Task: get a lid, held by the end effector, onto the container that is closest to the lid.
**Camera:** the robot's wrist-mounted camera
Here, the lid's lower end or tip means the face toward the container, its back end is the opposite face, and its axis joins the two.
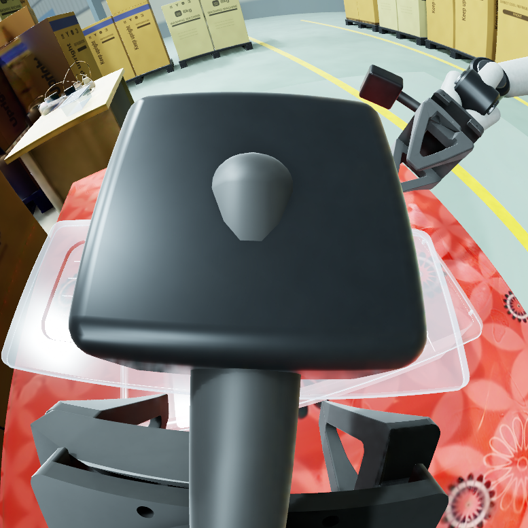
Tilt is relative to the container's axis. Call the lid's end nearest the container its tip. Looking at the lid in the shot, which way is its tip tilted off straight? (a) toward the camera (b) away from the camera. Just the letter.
b
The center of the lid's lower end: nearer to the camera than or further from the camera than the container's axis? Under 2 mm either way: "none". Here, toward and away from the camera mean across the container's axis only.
nearer
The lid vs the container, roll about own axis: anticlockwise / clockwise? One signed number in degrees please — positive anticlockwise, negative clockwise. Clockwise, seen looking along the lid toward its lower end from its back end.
-14
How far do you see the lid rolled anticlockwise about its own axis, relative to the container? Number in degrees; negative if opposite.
-14
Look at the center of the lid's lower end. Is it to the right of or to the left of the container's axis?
left
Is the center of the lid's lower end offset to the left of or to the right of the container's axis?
left
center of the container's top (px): (292, 323)
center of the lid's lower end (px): (231, 298)
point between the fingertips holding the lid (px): (244, 410)
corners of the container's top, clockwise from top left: (122, 310), (417, 225), (487, 329), (119, 436)
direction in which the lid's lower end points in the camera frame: [0.03, 0.54, 0.84]
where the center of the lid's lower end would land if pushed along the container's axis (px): (249, 340)
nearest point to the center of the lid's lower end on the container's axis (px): (283, 277)
